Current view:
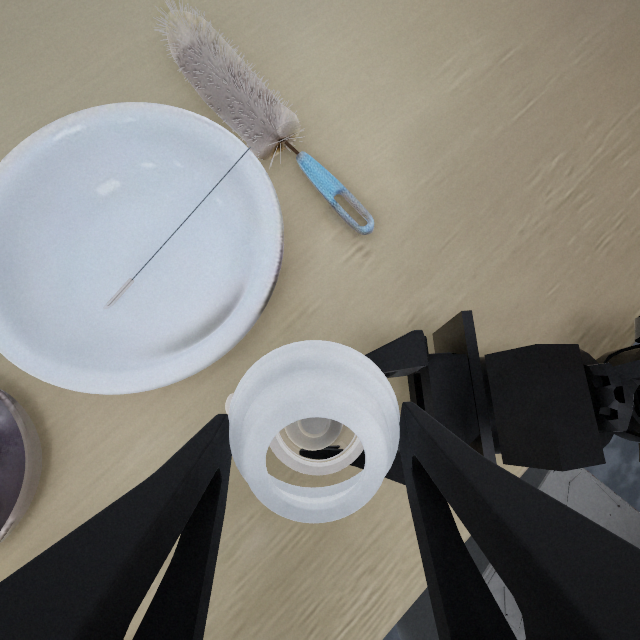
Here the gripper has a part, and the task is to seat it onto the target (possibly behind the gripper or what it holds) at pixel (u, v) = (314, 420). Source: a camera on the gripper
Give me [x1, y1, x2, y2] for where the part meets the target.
[200, 300, 460, 560]
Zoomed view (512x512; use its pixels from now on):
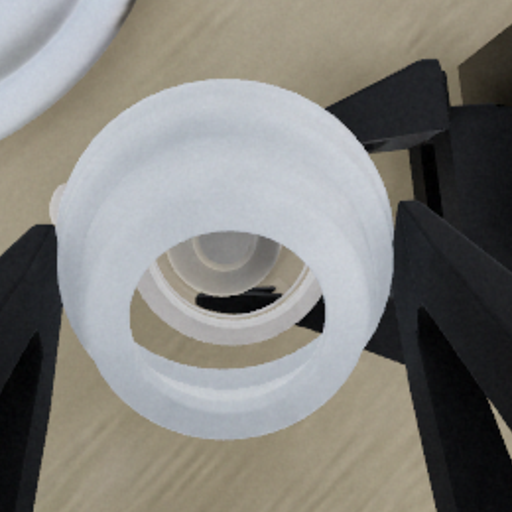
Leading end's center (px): (225, 237)
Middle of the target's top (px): (225, 237)
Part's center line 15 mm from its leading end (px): (227, 288)
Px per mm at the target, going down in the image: 5.6
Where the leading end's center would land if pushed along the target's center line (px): (223, 234)
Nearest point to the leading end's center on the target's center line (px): (227, 240)
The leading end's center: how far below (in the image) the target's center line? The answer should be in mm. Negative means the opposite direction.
-0.5
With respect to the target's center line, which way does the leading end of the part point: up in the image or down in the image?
Up
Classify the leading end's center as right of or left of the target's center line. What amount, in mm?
0.4 mm left
